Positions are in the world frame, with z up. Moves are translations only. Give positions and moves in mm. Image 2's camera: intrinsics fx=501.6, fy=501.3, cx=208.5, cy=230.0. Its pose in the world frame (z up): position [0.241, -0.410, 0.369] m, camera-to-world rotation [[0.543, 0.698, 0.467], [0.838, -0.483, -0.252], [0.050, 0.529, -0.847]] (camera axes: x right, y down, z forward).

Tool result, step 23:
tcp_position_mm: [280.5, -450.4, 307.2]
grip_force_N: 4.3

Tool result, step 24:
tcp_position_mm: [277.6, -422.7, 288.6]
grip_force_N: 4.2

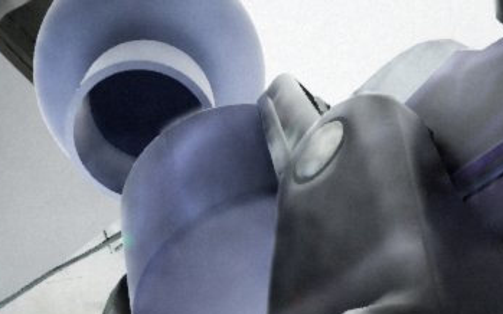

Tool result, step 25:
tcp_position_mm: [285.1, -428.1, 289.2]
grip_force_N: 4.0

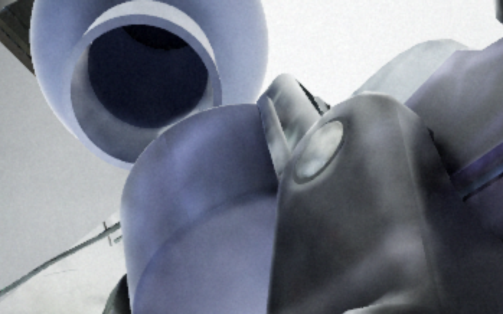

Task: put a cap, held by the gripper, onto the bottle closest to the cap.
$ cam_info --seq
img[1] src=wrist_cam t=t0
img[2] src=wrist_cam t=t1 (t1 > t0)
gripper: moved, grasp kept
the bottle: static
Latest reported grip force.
4.0 N
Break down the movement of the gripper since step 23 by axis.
[4.6, 22.3, -18.0]
